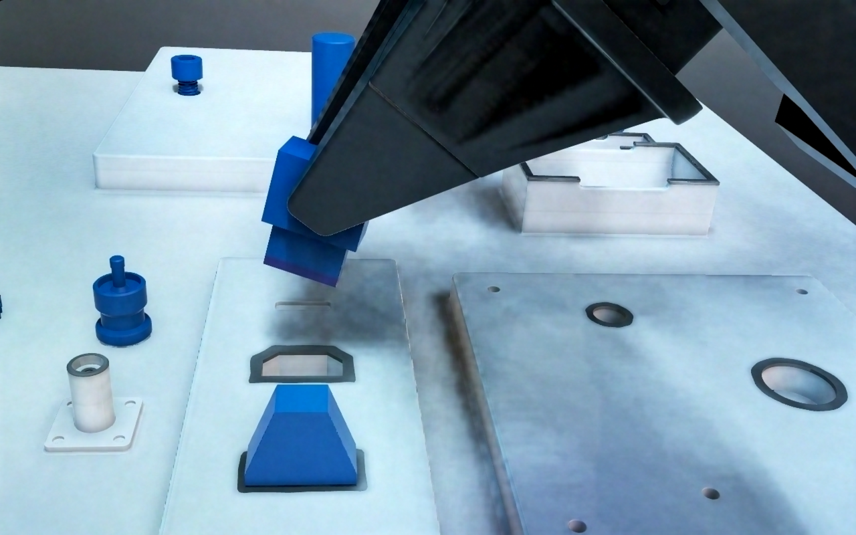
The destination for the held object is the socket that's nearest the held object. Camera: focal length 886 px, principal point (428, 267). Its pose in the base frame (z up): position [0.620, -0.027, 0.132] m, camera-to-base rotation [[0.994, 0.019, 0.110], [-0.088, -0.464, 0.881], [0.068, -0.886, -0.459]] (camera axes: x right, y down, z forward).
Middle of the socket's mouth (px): (303, 363)
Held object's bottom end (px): (303, 268)
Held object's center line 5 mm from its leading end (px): (308, 248)
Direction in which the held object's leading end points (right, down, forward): [-0.29, 0.86, 0.41]
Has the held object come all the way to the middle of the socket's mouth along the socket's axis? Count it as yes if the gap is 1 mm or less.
No
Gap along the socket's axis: 23.8 mm
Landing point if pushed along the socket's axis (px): (303, 358)
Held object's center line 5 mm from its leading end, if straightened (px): (303, 248)
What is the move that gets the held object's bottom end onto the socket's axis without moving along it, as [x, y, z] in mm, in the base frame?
[0.0, -2.1, 0.0]
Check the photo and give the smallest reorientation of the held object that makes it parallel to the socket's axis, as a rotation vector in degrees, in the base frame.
[1, -13, 0]
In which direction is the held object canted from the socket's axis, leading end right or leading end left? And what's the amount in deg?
13° left
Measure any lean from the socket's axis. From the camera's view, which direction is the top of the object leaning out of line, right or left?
Right
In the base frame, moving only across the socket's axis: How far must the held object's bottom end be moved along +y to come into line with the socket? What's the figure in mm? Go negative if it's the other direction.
-2.1
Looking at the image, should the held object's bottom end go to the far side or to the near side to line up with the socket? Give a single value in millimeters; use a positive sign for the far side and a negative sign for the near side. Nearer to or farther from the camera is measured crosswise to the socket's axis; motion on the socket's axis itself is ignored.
-2.1
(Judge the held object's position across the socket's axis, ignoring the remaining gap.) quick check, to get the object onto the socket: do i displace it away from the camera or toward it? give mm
toward the camera, 2.1 mm
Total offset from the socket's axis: 2.1 mm
